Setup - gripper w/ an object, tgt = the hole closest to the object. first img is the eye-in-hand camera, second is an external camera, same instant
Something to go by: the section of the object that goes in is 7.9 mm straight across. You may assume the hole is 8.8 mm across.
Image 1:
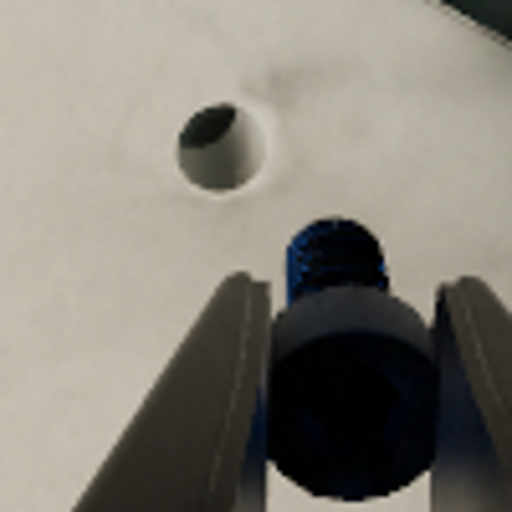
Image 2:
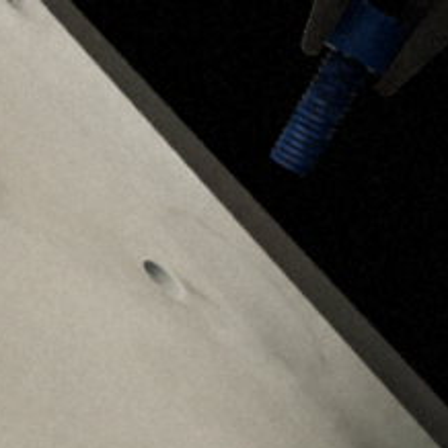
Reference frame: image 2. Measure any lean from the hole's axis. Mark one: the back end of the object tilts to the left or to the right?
left
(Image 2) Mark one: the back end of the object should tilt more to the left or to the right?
right
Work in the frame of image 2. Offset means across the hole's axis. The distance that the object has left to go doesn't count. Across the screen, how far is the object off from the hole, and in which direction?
2.5 mm to the right
